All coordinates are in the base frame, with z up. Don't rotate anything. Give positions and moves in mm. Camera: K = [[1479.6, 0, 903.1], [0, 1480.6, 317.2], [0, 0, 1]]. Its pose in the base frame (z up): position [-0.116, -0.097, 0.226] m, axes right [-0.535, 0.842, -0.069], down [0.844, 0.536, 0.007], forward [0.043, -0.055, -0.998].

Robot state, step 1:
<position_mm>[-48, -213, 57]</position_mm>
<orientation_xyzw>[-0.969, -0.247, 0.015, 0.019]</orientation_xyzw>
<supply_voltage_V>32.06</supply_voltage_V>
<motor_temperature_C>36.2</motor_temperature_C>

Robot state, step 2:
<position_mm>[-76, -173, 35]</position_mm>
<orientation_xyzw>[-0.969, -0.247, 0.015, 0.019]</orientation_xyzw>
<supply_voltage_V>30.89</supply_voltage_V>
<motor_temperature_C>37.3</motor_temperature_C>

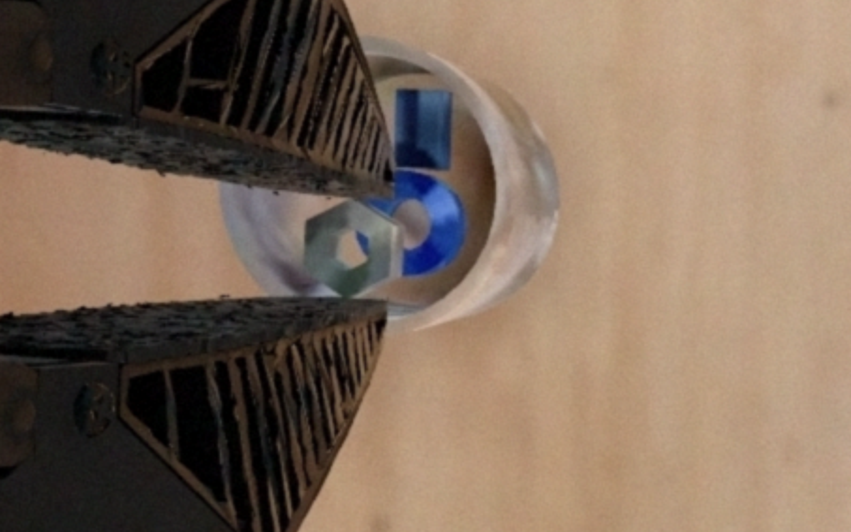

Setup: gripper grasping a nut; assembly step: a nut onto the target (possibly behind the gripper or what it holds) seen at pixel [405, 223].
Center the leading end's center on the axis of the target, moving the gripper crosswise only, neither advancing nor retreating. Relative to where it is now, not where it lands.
[-1, -7, 0]
